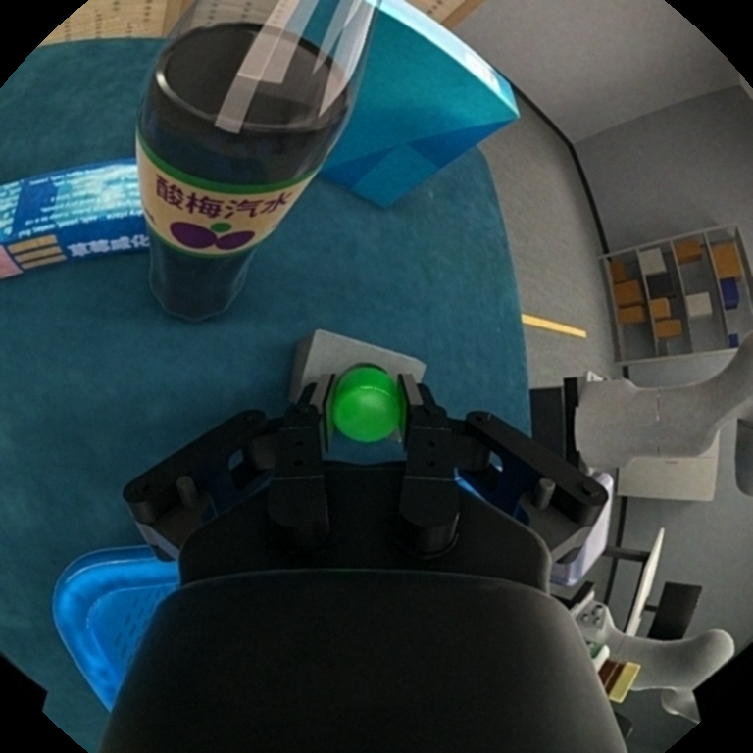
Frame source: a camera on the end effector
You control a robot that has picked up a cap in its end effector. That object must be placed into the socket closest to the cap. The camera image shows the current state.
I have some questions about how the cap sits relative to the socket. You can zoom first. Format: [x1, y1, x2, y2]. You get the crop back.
[320, 320, 440, 440]
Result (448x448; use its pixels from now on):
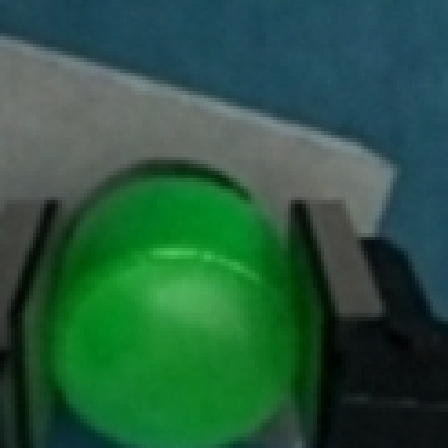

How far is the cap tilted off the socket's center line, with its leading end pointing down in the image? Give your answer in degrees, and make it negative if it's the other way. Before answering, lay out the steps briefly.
Leading end at (176, 282)
10 mm back along its center line: (175, 320)
If it were straight, that would be at (181, 301)
The difference has a component of 20.1 px down in the image
At about 7.66 px/mm, that's 20.1 / 7.66 = 2.6 mm
Its tail end leans asin(2.6 / 10) = 15° that way, so its leading end points up in the image
Final answer: -15

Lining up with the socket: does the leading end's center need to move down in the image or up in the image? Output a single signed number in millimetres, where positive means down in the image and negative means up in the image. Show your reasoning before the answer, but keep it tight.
Leading end at (176, 282), socket at (167, 265)
Gap along the axis ≈ 17.9 mm
Pushed straight in, it lands at (169, 255)
Its miss has a component of 10.7 px up in the image
Scale that way ≈ 6.58 px/mm
Offset = 10.7 / 6.58 = 1.6 mm
Final answer: 1.6

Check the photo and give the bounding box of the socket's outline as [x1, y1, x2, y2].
[59, 158, 274, 368]

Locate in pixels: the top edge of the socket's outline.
(166, 158)

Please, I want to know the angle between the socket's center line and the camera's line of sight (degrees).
13°

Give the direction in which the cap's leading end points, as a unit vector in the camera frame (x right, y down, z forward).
[-0.01, -0.43, 0.90]

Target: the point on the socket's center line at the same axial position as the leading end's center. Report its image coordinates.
(173, 294)

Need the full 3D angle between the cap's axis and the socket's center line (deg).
16°
